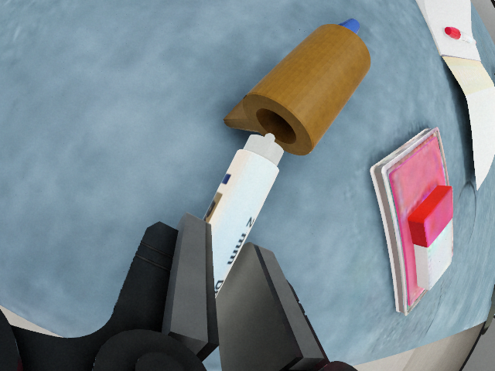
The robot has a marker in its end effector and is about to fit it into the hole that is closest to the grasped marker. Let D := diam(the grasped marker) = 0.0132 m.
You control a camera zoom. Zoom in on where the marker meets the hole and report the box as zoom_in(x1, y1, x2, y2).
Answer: zoom_in(90, 60, 300, 270)
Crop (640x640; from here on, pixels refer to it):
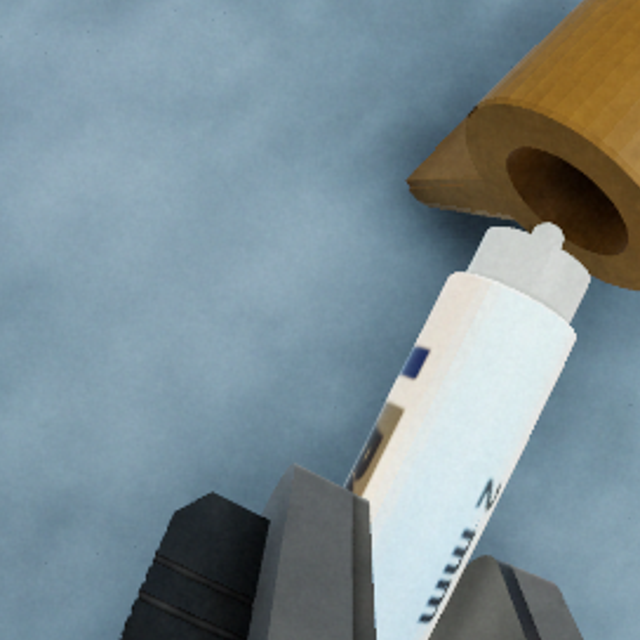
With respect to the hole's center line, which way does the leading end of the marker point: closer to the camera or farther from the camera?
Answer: Closer
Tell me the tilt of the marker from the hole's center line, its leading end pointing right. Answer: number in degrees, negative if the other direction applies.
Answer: -13
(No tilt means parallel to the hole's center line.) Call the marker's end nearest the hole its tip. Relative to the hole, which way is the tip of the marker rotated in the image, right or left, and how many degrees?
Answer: Left, 13 degrees
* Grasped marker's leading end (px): [554, 225]
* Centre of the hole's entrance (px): [565, 203]
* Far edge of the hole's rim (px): [547, 225]
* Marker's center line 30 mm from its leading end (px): [412, 510]
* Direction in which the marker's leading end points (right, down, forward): [0.44, -0.89, 0.10]
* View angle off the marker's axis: 71°
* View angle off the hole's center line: 65°
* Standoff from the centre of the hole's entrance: 2.6 mm
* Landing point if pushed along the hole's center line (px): [569, 206]
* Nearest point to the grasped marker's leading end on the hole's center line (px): [550, 221]
